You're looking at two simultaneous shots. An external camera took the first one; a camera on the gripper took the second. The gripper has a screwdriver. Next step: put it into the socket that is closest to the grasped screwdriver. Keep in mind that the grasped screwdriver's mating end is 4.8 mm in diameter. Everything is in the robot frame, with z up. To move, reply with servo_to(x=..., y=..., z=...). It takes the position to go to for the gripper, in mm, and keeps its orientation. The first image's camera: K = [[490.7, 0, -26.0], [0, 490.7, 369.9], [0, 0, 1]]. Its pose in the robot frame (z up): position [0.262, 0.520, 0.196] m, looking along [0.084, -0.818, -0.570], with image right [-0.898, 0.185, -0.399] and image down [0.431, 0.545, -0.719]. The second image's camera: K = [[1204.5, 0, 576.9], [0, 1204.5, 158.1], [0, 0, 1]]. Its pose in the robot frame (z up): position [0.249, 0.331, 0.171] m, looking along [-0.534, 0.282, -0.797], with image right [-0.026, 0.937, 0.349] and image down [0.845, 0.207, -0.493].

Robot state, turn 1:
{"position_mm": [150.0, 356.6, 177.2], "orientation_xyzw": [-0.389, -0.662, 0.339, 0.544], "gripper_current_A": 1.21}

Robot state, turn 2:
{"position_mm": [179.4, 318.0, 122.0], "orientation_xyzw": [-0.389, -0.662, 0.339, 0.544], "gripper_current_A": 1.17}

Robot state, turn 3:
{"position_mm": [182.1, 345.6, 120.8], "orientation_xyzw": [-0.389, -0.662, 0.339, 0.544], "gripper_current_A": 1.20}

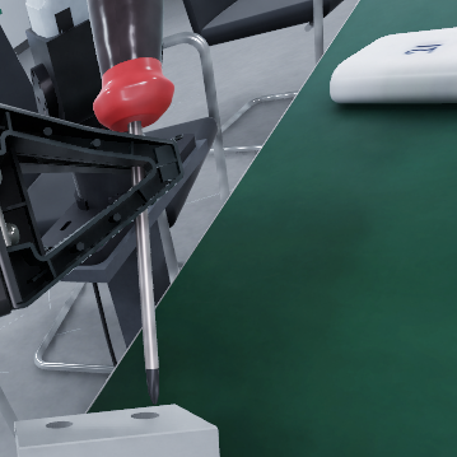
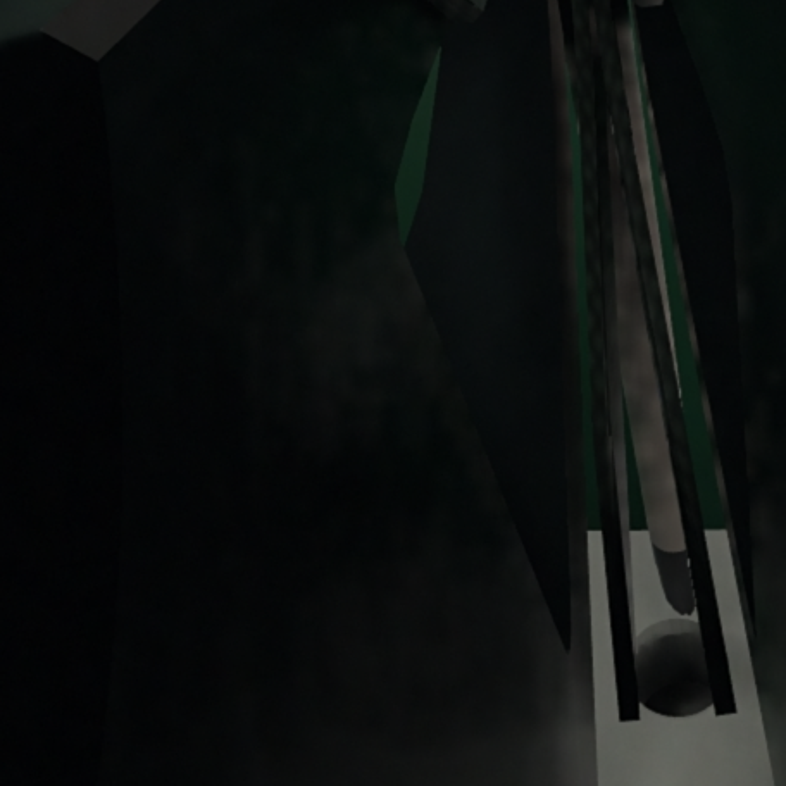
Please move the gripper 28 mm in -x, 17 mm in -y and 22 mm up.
servo_to(x=154.1, y=328.6, z=142.8)

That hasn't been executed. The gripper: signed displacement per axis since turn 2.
[2.7, 27.6, -1.2]

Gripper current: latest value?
1.20 A
